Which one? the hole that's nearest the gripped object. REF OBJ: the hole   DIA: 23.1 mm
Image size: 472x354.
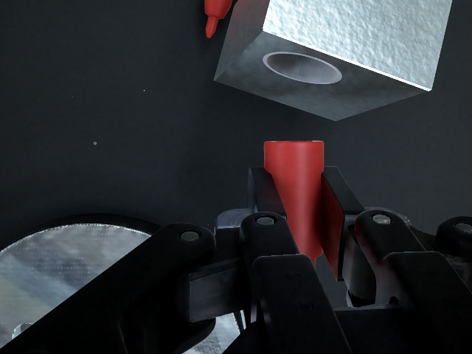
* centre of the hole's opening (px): [301, 68]
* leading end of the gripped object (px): [293, 141]
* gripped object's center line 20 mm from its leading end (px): [293, 203]
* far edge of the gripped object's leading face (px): [292, 140]
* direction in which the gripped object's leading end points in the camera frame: [-0.01, -1.00, -0.09]
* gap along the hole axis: 22.5 mm
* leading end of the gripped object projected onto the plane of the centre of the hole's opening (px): [310, 75]
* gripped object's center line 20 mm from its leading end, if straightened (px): [278, 201]
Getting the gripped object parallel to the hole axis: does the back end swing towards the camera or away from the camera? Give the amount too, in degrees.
12.3° towards
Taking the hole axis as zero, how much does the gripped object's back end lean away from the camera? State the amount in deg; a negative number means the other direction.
12.3
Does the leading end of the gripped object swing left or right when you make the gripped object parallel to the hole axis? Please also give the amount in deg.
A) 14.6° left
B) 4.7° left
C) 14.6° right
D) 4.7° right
C
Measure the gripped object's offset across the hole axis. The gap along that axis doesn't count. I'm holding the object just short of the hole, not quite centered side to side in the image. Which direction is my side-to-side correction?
Leftward.
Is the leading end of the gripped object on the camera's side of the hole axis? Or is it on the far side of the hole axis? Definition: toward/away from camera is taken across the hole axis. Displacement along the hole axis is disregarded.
far side
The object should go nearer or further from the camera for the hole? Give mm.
Nearer, 4.0 mm.
